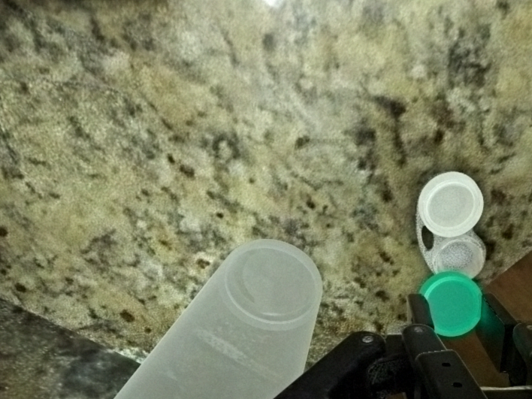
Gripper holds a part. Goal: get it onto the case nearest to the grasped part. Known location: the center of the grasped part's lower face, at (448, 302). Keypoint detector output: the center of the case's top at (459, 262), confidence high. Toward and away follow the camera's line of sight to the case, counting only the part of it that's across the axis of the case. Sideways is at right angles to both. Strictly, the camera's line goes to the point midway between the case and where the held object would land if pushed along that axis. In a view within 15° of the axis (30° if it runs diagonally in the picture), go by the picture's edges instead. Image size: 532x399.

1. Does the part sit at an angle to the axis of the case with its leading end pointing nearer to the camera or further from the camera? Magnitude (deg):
22 degrees further

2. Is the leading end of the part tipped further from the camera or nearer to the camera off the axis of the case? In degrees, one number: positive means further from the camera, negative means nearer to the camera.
22
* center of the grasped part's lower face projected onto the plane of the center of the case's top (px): (439, 277)

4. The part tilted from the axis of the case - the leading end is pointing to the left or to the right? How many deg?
9 degrees left

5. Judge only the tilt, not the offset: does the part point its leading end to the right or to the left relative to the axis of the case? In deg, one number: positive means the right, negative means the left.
-9
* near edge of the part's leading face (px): (435, 274)

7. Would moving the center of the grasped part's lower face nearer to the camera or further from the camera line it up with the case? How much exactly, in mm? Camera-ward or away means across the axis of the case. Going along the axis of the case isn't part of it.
4.3 mm nearer
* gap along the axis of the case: 24.3 mm
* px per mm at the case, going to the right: 1.9

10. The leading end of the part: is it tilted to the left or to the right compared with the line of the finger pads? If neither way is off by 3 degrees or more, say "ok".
ok
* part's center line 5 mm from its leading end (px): (450, 304)
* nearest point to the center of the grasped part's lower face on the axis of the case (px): (470, 286)
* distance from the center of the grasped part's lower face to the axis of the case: 13.3 mm
